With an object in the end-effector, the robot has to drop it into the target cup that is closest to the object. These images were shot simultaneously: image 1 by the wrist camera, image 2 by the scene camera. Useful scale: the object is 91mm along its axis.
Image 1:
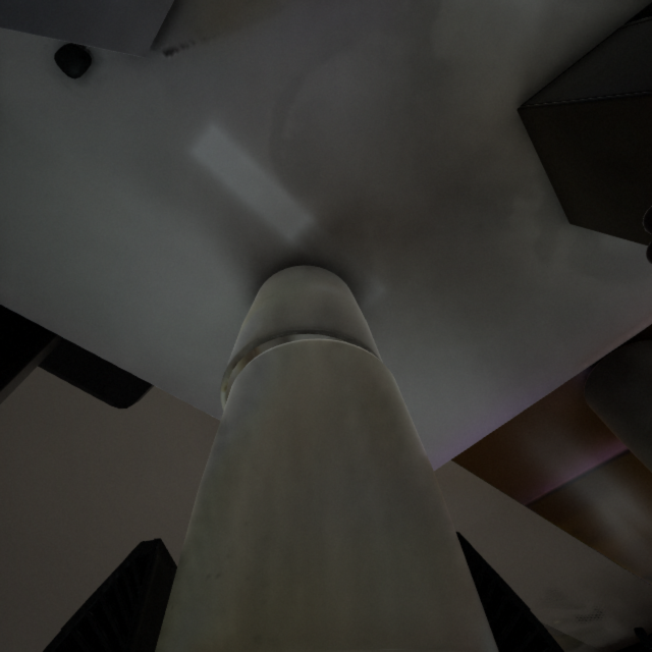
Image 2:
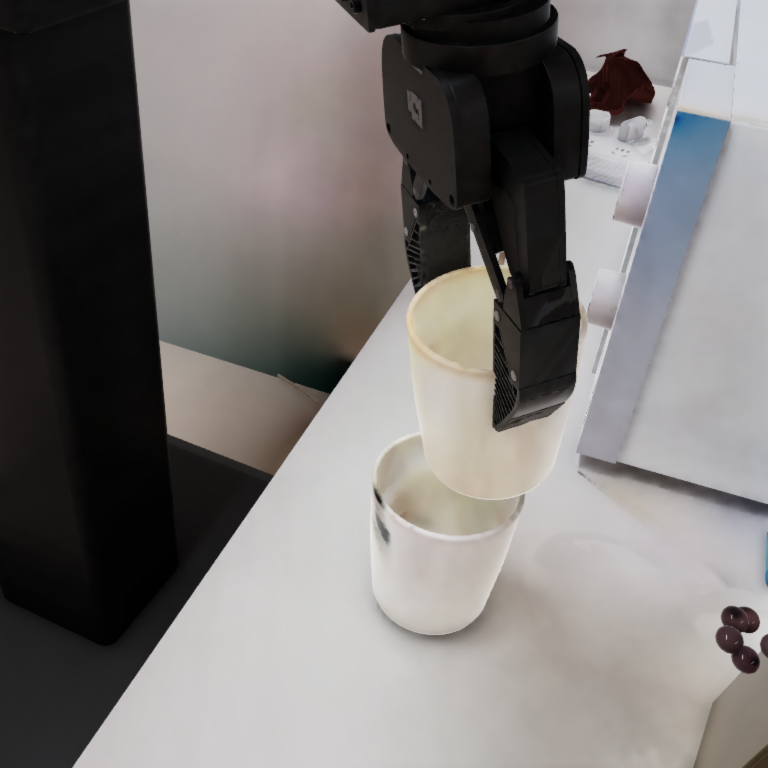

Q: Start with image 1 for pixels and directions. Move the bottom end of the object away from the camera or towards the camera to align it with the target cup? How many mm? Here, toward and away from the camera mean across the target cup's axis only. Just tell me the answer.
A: 19.3 mm away
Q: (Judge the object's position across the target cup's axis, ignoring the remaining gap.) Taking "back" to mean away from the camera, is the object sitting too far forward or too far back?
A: too far forward
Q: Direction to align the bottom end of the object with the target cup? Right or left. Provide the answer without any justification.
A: Left
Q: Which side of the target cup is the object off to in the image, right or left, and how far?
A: Right, 3.7 mm
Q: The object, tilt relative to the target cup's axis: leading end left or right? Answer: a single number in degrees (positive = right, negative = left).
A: 0
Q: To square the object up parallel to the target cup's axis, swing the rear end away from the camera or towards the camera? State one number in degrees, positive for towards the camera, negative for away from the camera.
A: 8
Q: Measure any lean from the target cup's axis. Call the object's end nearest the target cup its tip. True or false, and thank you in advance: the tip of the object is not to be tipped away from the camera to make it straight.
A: False
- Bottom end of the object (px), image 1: (314, 394)
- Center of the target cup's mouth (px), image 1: (306, 401)
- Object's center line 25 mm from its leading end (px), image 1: (316, 447)
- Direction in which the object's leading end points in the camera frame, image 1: [-0.06, -0.64, 0.77]
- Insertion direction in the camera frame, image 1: [-0.05, -0.52, 0.85]
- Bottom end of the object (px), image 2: (489, 454)
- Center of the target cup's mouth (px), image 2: (448, 480)
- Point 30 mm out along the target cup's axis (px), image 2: (456, 438)
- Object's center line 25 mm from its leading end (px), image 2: (491, 419)
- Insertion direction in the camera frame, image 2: [-0.08, 0.78, 0.62]
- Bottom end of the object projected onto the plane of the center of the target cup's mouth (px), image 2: (484, 477)
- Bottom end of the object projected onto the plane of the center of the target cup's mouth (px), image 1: (313, 369)
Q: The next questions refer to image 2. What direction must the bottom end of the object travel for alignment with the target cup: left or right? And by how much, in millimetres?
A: 18.2 mm left
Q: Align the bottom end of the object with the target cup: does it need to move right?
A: No
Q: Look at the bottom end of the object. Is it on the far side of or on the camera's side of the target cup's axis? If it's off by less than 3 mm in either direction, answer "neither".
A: Far side
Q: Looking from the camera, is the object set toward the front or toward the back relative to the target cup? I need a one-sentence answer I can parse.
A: It is set toward the back.
